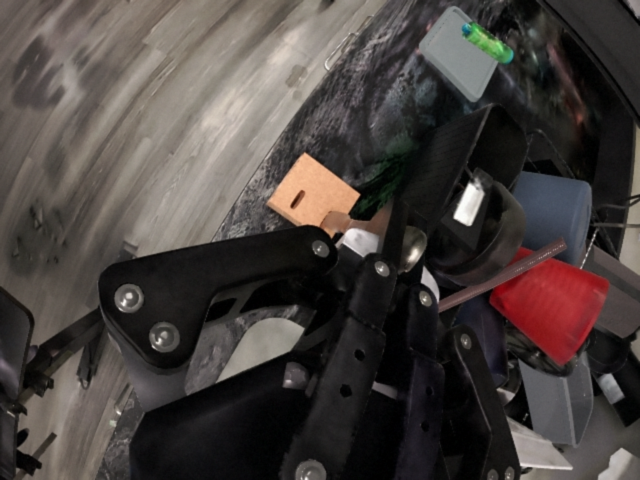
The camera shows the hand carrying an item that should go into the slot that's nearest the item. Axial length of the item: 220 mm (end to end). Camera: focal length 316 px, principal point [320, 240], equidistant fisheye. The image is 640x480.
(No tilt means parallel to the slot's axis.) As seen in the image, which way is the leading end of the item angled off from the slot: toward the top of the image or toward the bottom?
top
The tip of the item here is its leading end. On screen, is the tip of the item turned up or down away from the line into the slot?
up
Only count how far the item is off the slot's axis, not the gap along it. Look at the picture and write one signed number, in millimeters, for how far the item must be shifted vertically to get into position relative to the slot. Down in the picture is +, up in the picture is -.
+3.2 mm
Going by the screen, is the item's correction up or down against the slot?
The correction is down on the screen.
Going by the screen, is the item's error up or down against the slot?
The error is up on the screen.
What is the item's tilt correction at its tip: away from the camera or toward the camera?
The tip needs 10° toward the camera.
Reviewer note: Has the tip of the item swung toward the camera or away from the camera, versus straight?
The tip has swung 10° away from the camera.
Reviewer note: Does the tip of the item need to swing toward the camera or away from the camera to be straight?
The tip needs to swing 10° toward the camera.
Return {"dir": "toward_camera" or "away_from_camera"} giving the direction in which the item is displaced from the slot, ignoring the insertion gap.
{"dir": "toward_camera"}
